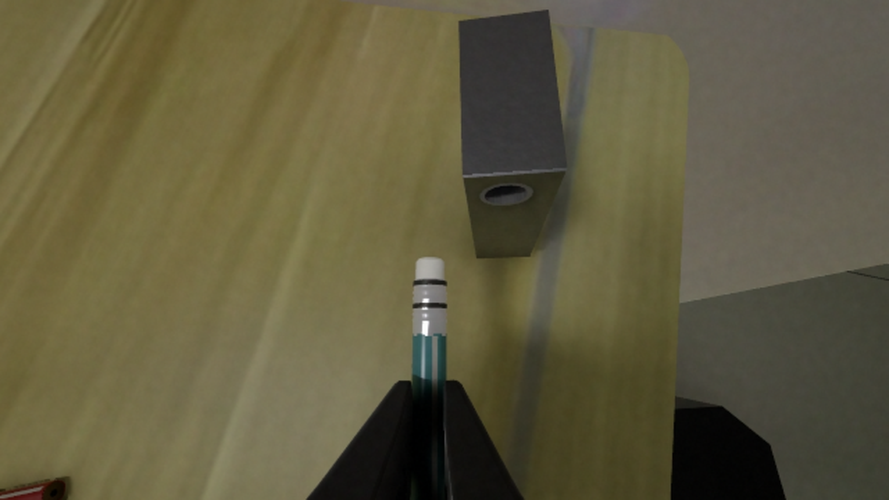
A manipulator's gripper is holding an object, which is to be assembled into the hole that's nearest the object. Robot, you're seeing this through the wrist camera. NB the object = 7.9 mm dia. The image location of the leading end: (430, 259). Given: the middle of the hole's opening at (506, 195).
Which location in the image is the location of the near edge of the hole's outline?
(508, 185)
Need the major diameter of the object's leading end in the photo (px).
28 px
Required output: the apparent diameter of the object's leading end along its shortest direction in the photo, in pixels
6 px
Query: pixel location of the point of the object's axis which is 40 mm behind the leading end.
(428, 446)
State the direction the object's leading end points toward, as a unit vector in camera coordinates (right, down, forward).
[0.00, -0.97, 0.23]
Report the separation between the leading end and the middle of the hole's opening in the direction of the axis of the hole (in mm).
14.9 mm
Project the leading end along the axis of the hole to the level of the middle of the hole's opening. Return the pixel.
(430, 201)
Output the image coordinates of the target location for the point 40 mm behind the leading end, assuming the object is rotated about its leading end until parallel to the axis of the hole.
(429, 449)
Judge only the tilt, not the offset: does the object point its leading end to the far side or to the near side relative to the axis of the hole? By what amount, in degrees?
near side, 3 degrees
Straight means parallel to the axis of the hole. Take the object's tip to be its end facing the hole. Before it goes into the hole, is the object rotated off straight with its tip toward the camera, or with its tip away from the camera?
It's rotated with its tip toward the camera.
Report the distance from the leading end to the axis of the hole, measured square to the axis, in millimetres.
18.5 mm
